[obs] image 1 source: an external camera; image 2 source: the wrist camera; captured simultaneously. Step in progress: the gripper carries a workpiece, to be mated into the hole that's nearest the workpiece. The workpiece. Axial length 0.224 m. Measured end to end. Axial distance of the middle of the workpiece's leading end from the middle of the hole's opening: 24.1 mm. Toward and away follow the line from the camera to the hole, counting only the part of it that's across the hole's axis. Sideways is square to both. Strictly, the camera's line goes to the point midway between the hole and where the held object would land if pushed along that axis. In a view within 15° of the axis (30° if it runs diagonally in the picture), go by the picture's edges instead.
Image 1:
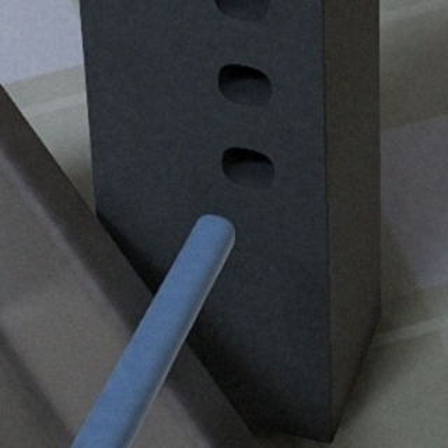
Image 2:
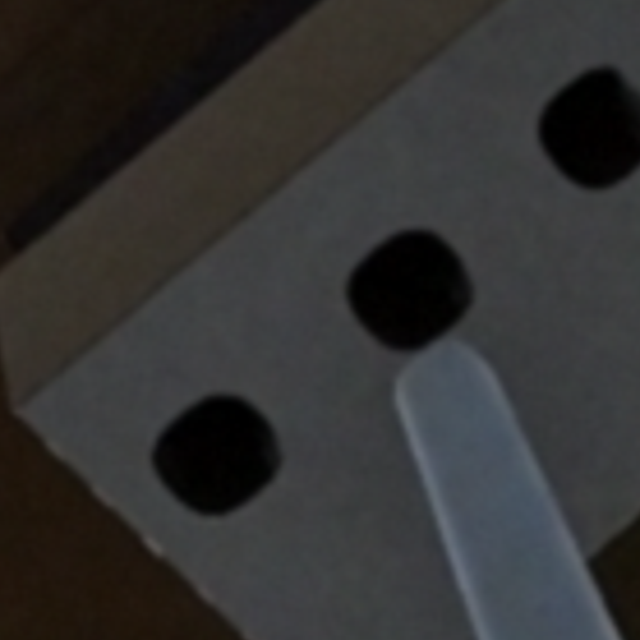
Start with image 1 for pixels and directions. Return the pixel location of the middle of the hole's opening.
(245, 85)
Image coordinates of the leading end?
(219, 226)
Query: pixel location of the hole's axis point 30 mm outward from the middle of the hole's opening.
(171, 254)
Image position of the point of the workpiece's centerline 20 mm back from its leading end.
(160, 334)
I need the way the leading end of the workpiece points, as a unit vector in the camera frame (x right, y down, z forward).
[0.38, -0.61, 0.69]
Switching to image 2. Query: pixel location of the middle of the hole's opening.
(410, 290)
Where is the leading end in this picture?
(442, 380)
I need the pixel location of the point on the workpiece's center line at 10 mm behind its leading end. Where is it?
(476, 463)
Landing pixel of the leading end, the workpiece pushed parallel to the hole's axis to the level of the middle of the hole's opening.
(363, 246)
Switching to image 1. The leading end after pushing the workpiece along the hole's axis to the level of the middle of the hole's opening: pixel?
(276, 90)
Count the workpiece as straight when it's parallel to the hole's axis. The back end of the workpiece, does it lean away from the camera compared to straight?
No
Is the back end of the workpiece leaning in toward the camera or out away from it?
toward
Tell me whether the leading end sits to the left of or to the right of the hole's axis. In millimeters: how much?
3.9 mm right
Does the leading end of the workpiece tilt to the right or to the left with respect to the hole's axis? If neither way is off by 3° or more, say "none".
right
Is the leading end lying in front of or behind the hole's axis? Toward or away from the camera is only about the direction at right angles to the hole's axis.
in front
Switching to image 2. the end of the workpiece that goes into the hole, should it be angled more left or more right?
left
